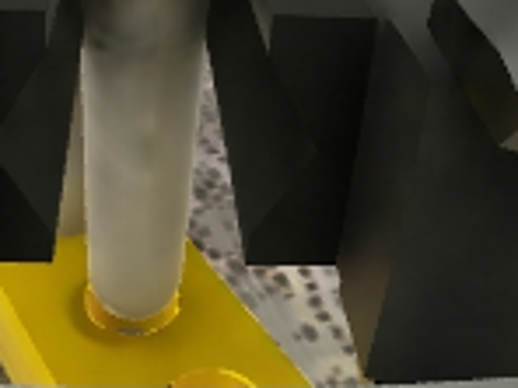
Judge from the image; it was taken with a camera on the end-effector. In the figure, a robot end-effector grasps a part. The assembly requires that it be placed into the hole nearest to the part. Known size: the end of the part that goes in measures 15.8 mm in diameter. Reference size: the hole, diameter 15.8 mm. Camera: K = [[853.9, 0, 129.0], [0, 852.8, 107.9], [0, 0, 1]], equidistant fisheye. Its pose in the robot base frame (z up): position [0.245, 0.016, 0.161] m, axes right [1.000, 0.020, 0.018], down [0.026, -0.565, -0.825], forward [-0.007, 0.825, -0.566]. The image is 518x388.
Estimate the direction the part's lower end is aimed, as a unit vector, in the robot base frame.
[0.00, 0.07, -1.00]
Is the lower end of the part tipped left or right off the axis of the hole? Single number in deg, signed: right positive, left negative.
0
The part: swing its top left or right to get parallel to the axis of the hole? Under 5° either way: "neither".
neither
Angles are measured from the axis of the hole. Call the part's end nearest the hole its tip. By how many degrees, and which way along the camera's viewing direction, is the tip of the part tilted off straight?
4° away from the camera
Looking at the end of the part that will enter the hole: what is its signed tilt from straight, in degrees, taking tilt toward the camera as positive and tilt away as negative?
-4°
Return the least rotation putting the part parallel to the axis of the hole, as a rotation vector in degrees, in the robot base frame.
[-4, 0, 0]
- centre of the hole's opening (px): (132, 298)
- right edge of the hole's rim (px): (178, 299)
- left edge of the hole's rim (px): (86, 296)
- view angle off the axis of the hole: 43°
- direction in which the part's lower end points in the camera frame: [-0.02, 0.78, 0.62]
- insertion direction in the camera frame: [-0.02, 0.82, 0.57]
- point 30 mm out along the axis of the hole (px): (135, 164)
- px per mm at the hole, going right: 5.7
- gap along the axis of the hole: 1.4 mm
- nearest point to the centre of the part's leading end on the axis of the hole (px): (132, 292)
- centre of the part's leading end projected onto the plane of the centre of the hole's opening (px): (134, 300)
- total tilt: 4°
